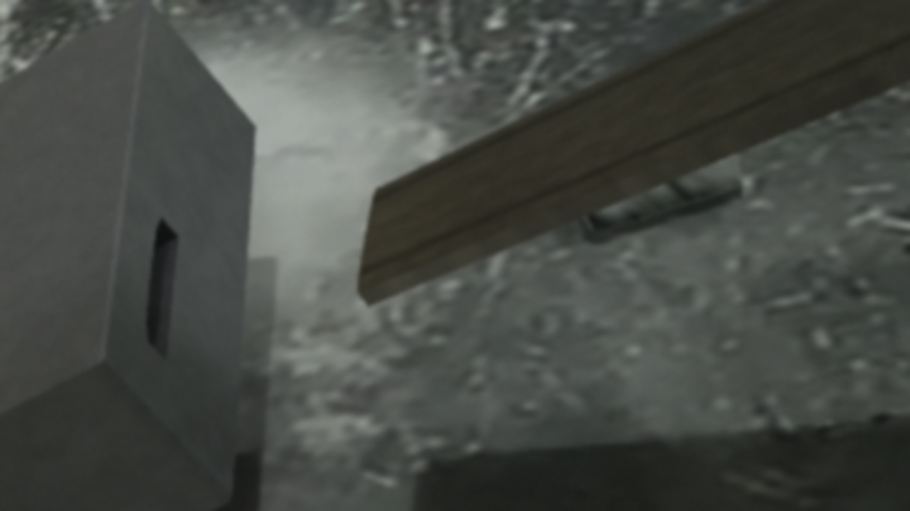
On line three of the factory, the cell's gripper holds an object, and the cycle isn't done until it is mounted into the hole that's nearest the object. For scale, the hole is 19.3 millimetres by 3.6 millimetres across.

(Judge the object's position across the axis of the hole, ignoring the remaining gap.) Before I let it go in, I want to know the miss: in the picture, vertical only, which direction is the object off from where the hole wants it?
Down
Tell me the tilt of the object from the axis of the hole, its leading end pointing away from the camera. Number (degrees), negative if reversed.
2
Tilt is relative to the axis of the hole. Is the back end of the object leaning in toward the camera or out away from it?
toward
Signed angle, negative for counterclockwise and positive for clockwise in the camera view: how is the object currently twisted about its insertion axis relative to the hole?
6°
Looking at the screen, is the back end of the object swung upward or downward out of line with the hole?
downward
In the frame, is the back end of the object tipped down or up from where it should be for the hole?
down
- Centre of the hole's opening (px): [161, 285]
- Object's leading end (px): [371, 244]
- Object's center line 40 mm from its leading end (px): [754, 68]
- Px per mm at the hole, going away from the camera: 4.2
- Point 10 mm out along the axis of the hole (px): [245, 241]
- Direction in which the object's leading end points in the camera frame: [-0.81, 0.40, 0.44]
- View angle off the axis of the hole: 66 degrees
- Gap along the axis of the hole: 22 mm
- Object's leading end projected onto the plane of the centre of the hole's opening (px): [185, 338]
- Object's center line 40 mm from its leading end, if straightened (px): [750, 52]
